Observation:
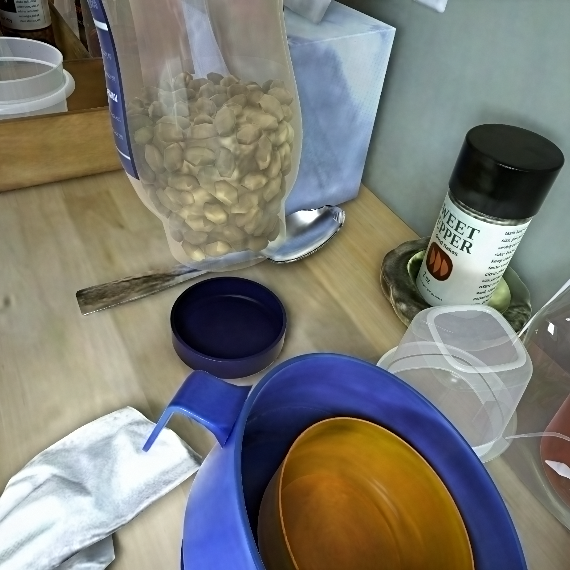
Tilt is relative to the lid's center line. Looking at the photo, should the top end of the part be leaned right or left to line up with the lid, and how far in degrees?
Right, 9.2°
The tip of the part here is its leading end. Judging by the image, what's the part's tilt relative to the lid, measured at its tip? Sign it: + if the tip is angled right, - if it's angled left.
9.2°
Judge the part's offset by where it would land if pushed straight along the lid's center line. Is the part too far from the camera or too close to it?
Too far from the camera, by 12 mm.
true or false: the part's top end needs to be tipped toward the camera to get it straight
true
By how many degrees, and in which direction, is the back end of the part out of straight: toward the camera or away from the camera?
5.8°, away from the camera
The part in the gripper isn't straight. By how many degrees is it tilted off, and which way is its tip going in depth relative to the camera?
5.8°, tip toward the camera
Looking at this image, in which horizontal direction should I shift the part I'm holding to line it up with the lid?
To the right.
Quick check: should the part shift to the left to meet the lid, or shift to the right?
It should shift to the right.
